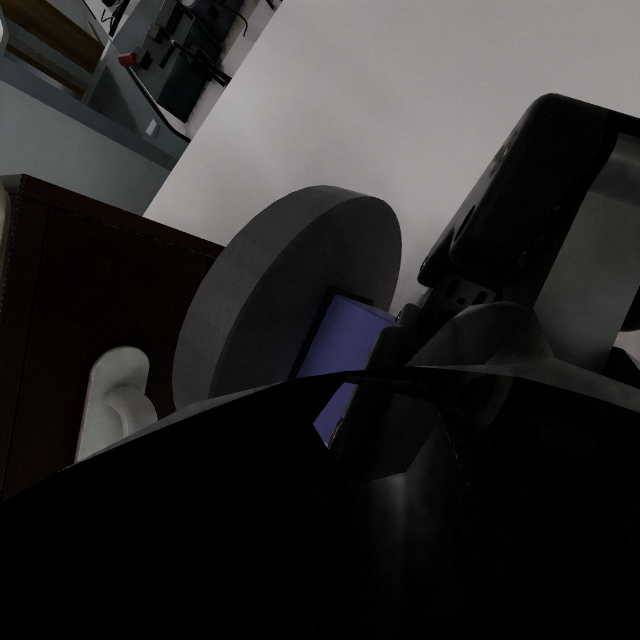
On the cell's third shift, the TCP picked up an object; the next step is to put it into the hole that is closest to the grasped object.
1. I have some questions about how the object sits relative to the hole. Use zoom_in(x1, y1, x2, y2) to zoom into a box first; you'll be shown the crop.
zoom_in(220, 230, 440, 450)
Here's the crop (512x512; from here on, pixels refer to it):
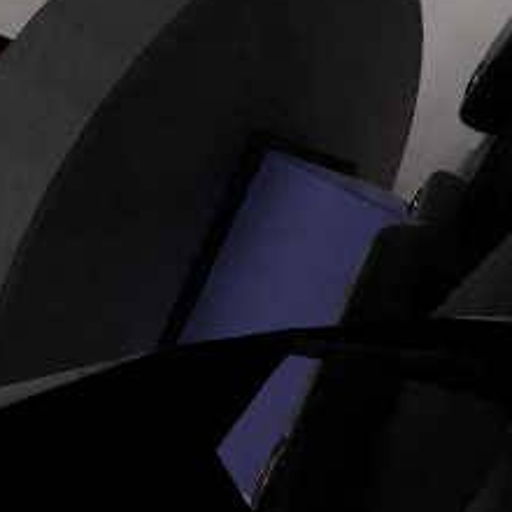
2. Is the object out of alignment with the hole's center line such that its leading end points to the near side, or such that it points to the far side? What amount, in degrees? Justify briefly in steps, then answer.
If it were straight, the object would be seen about 69° from end-on
It's seen about 68° from end-on
Its tail end leans 69 - 68 = 1° to the near side, so its leading end points to the far side
=> 1° to the far side
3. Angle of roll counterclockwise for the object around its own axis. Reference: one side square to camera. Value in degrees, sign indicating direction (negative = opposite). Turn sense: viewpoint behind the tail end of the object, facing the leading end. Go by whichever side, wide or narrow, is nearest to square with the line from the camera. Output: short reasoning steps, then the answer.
Across its leading end, its midline runs from (218, 388) to (326, 167)
Square to the camera, that would run from (203, 390) to (336, 175)
So it's rolled about 15° counterclockwise
=> 15
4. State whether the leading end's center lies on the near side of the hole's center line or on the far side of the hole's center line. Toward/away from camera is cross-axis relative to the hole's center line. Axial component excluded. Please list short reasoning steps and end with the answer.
Leading end at (270, 281), hole at (260, 269)
Gap along the axis ≈ 2.2 mm
Pushed straight in, it lands at (263, 277)
Its miss has a component of 6.5 px to the far side
Scale that way ≈ 1.62 px/mm
Offset = 6.5 / 1.62 = 4.0 mm
=> Far side
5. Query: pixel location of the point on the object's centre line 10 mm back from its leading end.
(305, 303)
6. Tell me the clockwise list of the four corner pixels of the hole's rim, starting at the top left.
(253, 126), (359, 165), (264, 362), (128, 407)
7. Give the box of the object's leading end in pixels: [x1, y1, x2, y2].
[142, 147, 368, 412]
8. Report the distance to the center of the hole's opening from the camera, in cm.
15.4 cm
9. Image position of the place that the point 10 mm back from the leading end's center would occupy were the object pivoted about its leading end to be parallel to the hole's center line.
(306, 302)
